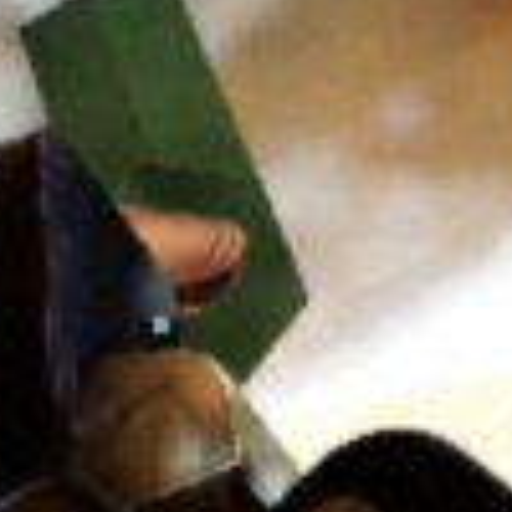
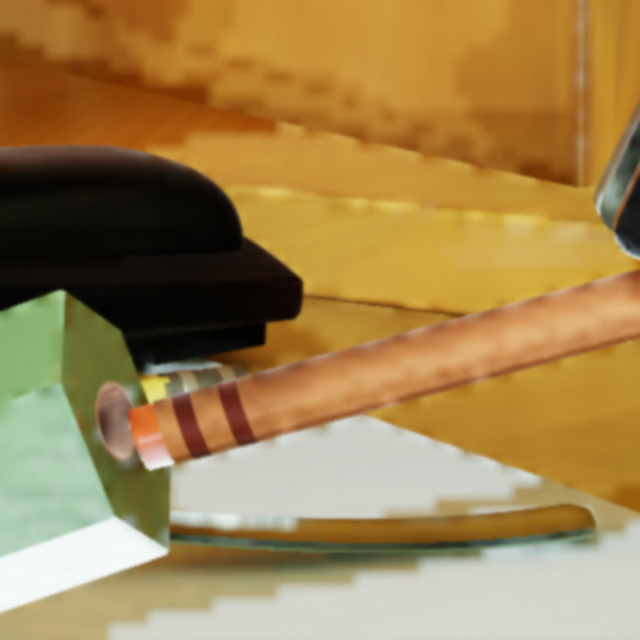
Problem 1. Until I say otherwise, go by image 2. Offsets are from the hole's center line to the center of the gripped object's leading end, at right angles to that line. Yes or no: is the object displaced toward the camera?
Yes
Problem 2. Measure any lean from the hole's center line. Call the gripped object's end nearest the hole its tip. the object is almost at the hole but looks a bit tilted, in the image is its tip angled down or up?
its tip is angled up.
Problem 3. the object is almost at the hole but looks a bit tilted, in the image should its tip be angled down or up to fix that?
its tip should be angled down.
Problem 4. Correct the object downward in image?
No
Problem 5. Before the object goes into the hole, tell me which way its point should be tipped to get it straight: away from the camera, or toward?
Away
